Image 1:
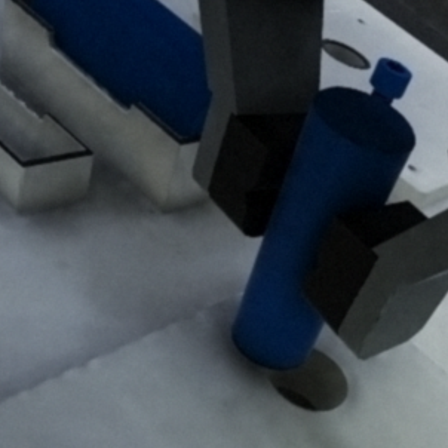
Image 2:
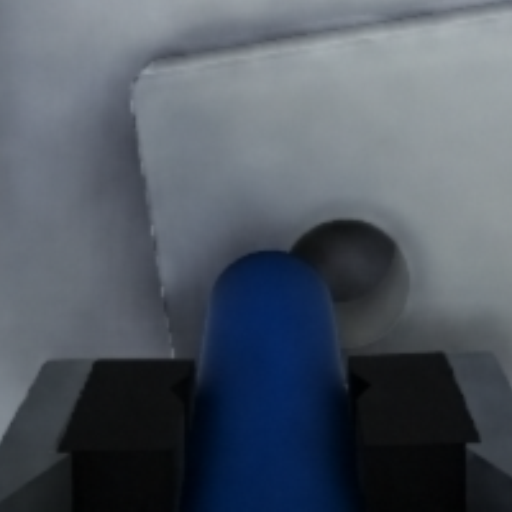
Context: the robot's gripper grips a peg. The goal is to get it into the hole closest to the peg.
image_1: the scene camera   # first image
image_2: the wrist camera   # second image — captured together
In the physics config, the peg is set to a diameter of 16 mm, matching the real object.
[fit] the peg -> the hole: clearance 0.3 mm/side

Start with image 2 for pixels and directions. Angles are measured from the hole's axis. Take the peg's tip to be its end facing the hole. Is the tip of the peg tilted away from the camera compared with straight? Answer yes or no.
no

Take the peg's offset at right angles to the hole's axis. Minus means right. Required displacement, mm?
-10.0 mm

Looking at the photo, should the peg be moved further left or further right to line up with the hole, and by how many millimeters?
Further right, 10.0 mm

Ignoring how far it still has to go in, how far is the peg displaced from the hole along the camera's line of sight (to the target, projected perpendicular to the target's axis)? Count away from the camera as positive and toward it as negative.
+1.7 mm

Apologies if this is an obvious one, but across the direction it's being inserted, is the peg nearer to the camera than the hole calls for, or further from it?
further

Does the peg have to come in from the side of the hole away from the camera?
Yes
